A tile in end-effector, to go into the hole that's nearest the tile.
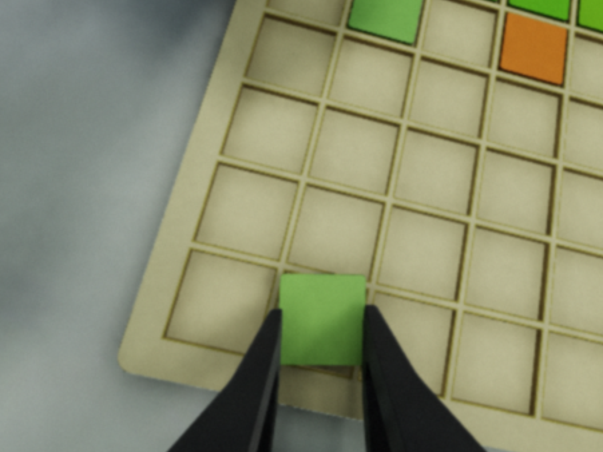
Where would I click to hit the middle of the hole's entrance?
[317, 323]
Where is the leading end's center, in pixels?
[322, 317]
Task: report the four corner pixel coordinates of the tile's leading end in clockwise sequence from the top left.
[281, 272], [365, 274], [364, 362], [277, 361]
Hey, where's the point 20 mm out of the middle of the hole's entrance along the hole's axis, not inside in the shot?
[323, 326]
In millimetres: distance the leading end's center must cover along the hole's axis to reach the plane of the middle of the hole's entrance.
Unclear from nearly end-on: roughly 0 to 11 mm. A look from the side would help.
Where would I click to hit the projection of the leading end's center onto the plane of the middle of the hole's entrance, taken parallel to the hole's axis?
[320, 316]
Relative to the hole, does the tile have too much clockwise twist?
No.
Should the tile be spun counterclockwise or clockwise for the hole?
Clockwise
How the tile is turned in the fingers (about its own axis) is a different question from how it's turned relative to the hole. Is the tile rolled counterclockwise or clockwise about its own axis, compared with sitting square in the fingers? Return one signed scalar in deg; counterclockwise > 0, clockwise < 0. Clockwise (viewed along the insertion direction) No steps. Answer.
1
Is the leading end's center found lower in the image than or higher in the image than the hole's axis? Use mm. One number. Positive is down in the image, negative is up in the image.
-1.9
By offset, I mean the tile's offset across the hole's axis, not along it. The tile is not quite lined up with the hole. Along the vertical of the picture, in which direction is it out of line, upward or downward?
Upward
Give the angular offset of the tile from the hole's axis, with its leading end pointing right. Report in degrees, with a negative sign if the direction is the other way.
8
